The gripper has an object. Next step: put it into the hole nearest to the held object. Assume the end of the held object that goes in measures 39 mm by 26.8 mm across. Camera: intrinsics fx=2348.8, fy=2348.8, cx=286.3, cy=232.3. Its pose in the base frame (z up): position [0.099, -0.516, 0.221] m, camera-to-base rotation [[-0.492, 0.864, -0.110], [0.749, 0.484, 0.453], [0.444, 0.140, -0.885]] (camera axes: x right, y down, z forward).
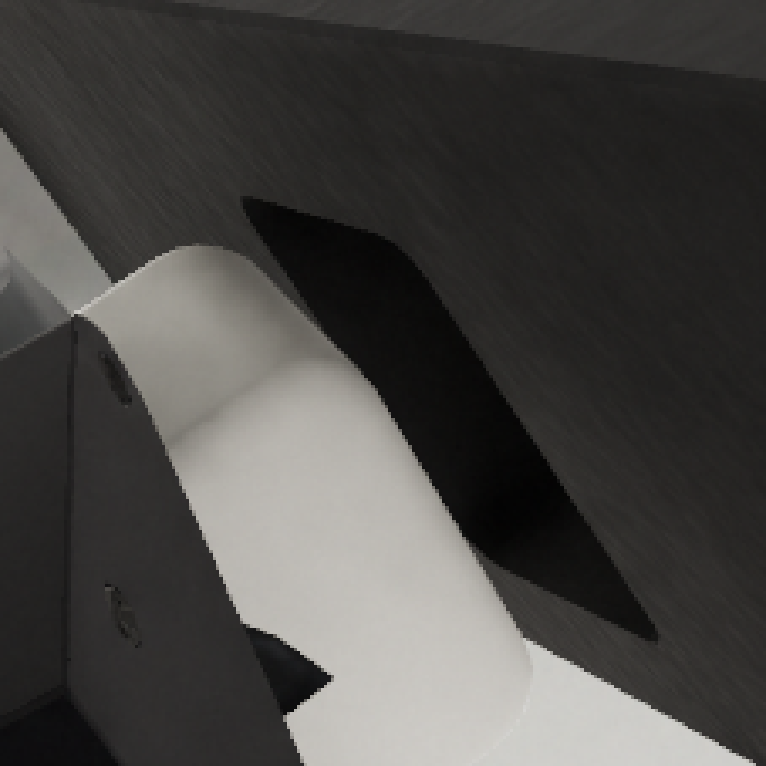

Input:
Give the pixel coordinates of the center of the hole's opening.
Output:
[445, 416]

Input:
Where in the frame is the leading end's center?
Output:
[392, 453]

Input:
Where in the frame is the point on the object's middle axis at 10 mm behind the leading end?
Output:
[284, 530]

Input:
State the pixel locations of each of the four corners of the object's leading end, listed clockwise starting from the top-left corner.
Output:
[229, 226], [364, 360], [559, 687], [414, 528]

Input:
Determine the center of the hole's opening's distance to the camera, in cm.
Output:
18.1 cm

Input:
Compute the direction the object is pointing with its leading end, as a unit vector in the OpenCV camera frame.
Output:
[0.81, -0.57, 0.12]

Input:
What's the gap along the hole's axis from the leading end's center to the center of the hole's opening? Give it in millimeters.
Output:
5 mm

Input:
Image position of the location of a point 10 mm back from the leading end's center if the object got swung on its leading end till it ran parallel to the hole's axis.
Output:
[295, 541]

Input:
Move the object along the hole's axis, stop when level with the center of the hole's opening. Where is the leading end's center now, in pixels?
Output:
[441, 408]

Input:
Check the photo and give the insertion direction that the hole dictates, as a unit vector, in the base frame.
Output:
[-0.93, 0.36, 0.00]

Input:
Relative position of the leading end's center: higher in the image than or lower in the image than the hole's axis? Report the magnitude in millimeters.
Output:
1 mm higher

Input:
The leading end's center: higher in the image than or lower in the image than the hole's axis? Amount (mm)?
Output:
1 mm higher

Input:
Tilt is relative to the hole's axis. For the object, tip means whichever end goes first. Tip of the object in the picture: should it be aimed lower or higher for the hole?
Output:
higher

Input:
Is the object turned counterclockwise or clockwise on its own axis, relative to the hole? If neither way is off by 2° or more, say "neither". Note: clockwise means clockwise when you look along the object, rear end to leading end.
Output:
clockwise

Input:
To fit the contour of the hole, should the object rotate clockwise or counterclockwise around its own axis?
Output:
counterclockwise

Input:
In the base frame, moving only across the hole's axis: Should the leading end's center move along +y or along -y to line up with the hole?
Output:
+y

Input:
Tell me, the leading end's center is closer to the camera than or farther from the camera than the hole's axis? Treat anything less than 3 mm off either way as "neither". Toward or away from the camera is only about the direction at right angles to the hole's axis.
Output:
neither

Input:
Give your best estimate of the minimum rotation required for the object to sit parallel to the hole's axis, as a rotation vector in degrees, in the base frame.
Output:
[-4, -9, 2]

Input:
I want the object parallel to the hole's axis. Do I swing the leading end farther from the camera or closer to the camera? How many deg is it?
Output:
7.8° farther

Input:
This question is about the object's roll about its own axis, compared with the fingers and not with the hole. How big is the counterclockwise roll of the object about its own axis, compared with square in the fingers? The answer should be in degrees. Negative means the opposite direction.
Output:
-7.0
